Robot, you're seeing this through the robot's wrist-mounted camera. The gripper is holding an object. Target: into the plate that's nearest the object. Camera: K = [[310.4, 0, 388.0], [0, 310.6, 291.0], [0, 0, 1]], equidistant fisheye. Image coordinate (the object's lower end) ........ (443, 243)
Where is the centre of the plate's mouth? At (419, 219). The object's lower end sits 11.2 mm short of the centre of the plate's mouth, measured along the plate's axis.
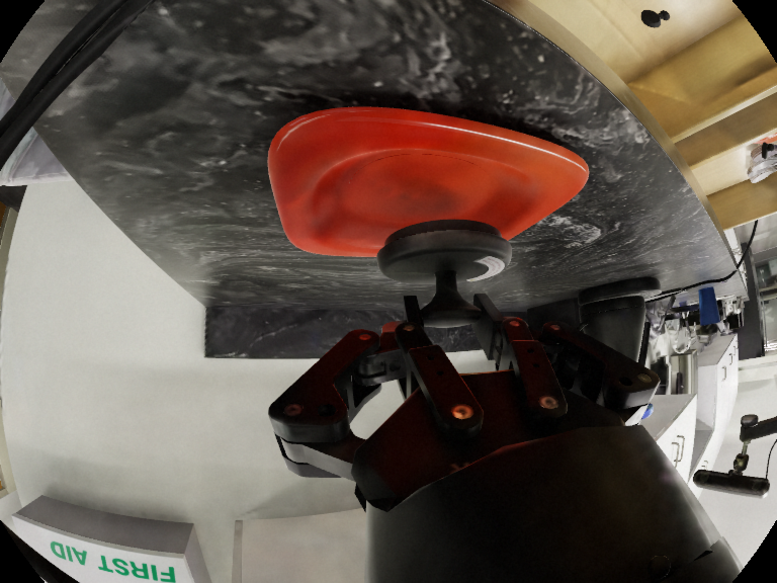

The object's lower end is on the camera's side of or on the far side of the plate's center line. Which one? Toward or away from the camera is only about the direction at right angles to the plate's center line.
Far side
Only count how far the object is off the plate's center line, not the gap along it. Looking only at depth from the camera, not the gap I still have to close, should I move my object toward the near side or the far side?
Toward the near side.
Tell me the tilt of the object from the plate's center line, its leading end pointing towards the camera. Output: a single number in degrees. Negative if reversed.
-1
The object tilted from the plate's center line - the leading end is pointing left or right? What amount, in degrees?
1° right
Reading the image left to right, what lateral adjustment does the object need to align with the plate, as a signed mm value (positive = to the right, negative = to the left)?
-12 mm
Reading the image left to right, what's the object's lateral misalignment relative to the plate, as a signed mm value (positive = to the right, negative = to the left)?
+12 mm
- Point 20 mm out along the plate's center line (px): (421, 254)
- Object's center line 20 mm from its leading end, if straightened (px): (446, 278)
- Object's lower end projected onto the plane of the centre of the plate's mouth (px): (441, 225)
